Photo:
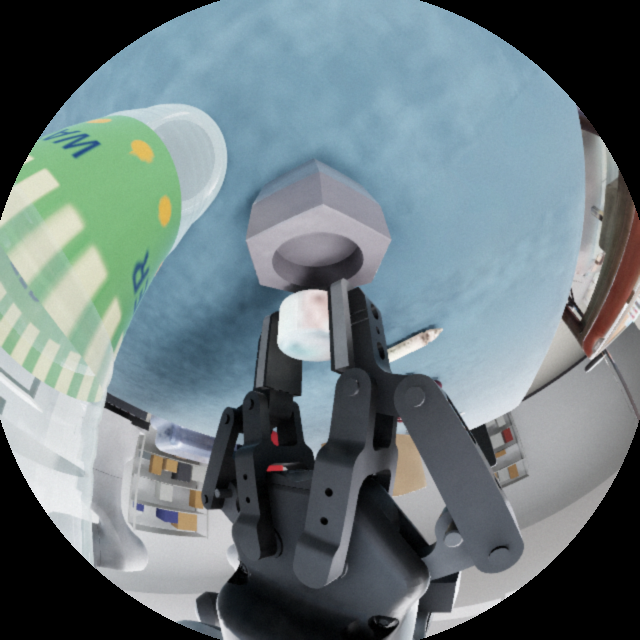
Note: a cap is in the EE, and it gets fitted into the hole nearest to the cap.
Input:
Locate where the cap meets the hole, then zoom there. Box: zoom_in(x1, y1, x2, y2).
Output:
zoom_in(230, 170, 440, 380)
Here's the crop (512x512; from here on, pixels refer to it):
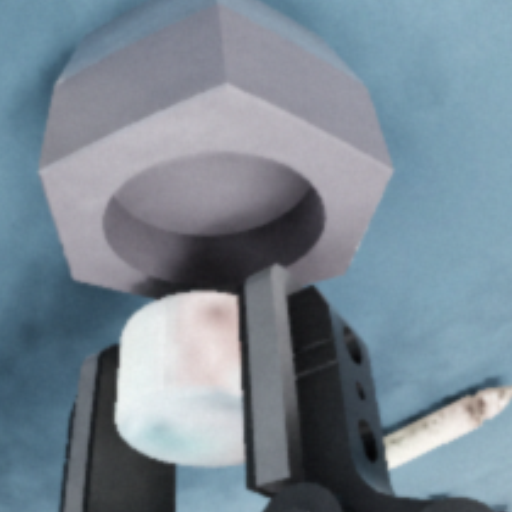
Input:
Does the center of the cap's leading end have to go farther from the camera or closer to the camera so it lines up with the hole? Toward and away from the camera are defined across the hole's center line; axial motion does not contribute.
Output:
closer
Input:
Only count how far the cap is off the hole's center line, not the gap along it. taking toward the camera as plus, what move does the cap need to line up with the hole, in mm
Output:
+23.8 mm
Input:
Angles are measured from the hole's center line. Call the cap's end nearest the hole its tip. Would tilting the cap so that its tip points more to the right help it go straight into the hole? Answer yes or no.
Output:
no
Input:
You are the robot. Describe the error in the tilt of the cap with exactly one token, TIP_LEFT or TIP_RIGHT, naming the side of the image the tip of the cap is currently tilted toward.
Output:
TIP_RIGHT
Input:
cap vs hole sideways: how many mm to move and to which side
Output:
2.6 mm, right
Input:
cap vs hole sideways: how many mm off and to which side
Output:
2.6 mm, left
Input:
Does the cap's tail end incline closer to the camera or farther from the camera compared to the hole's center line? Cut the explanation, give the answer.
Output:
closer
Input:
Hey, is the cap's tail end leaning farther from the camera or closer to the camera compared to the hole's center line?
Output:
closer
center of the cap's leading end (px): (206, 341)
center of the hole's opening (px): (214, 228)
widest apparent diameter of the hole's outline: 224 px
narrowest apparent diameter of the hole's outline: 133 px
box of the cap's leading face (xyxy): [123, 287, 289, 384]
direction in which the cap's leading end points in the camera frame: [0.01, -0.84, 0.54]
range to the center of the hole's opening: 9.1 cm
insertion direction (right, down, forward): [-0.05, -0.93, 0.37]
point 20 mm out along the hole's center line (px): (221, 342)
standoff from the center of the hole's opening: 8.9 mm
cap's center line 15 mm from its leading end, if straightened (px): (209, 417)
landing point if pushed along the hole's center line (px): (204, 300)
